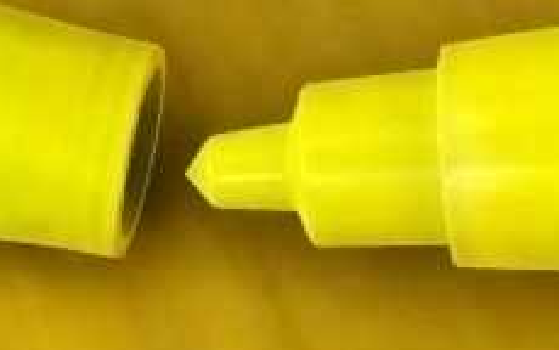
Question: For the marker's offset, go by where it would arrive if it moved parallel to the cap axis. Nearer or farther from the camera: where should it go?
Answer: farther

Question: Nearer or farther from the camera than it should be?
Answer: nearer

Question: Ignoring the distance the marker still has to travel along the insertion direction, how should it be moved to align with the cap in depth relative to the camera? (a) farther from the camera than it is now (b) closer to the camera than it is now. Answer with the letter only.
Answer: a

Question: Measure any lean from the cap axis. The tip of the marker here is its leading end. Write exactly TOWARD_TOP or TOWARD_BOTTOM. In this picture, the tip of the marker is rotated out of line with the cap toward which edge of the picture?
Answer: TOWARD_BOTTOM

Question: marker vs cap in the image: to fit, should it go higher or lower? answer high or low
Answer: high

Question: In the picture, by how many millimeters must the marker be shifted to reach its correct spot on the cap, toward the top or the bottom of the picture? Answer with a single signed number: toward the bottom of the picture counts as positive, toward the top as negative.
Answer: -1 mm

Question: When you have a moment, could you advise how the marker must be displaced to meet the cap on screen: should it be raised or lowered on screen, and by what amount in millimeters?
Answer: Raised, 1 mm
